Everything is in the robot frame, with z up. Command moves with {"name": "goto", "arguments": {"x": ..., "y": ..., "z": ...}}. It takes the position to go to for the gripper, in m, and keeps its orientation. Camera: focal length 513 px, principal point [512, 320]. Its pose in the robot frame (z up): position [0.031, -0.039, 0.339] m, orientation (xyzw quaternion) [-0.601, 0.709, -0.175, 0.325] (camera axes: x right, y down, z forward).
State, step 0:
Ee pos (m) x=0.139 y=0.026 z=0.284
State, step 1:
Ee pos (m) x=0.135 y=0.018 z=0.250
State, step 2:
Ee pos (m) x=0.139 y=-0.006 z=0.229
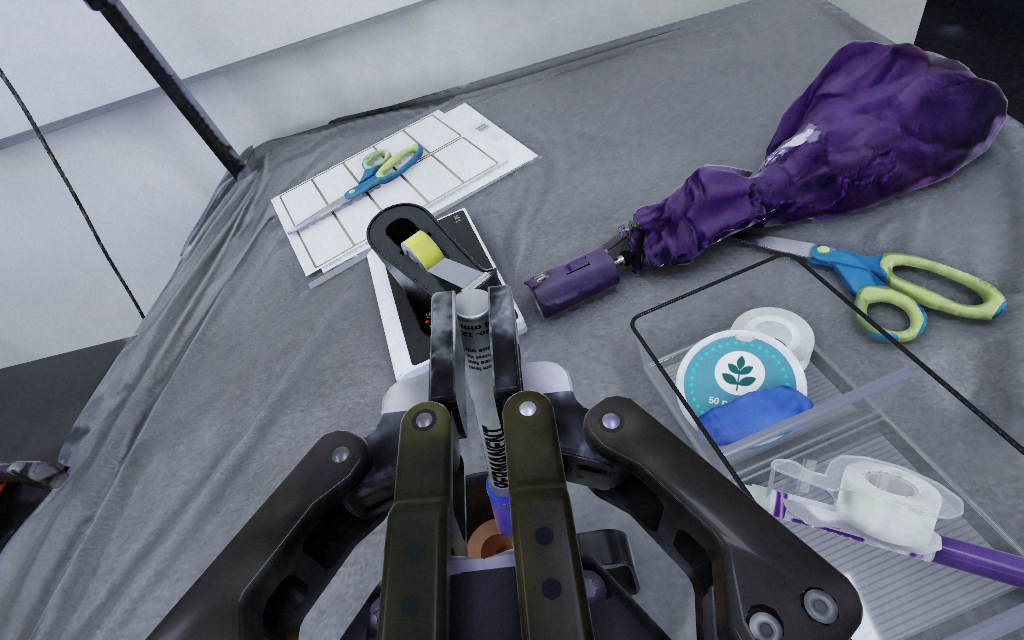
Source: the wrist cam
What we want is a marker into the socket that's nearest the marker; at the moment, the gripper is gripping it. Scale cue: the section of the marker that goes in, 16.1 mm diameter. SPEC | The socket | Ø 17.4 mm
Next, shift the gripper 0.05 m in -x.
{"name": "goto", "arguments": {"x": 0.089, "y": -0.006, "z": 0.229}}

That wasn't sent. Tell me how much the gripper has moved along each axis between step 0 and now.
x=0.000 y=-0.032 z=-0.055
